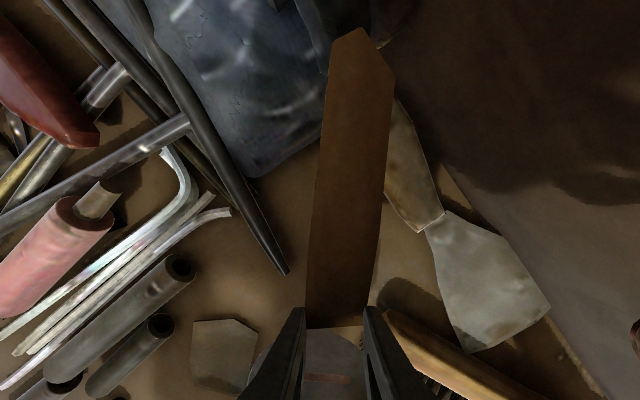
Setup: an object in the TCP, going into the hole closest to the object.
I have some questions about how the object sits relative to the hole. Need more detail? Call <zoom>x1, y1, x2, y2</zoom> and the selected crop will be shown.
<zoom>150, 30, 520, 400</zoom>
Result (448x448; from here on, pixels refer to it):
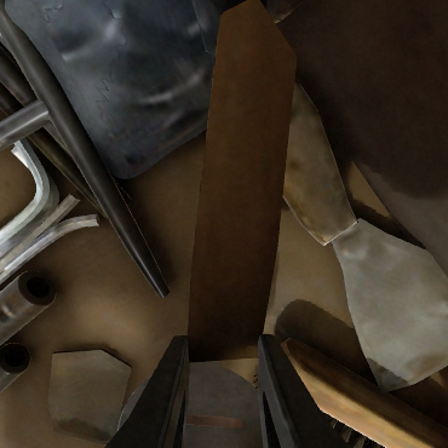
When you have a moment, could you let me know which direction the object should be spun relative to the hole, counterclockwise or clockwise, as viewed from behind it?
Clockwise
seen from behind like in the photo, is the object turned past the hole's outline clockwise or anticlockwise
anticlockwise
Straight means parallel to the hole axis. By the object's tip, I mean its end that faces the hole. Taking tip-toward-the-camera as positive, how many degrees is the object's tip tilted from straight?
-15.1 degrees
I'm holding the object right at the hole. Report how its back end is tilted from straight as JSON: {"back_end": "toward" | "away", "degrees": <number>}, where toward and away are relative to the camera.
{"back_end": "toward", "degrees": 15.1}
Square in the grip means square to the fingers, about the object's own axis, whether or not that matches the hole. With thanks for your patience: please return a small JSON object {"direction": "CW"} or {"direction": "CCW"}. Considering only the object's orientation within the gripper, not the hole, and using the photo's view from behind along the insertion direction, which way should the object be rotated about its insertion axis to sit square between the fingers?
{"direction": "CW"}
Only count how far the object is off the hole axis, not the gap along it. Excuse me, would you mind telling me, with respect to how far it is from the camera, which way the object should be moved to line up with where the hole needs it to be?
Nearer the camera
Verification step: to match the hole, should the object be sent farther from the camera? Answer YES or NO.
NO
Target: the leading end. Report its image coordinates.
[222, 359]
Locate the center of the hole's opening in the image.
[198, 420]
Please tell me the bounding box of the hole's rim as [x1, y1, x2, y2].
[161, 412, 235, 427]
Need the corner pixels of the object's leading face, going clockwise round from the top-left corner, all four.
[185, 358], [257, 355], [258, 360], [186, 363]
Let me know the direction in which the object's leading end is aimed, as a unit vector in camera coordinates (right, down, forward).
[-0.04, 0.88, 0.47]
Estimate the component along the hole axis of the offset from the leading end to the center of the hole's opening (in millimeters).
24.5
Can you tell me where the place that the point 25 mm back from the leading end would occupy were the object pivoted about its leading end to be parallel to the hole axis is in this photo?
[228, 293]
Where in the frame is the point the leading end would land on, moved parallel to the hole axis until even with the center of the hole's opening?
[217, 417]
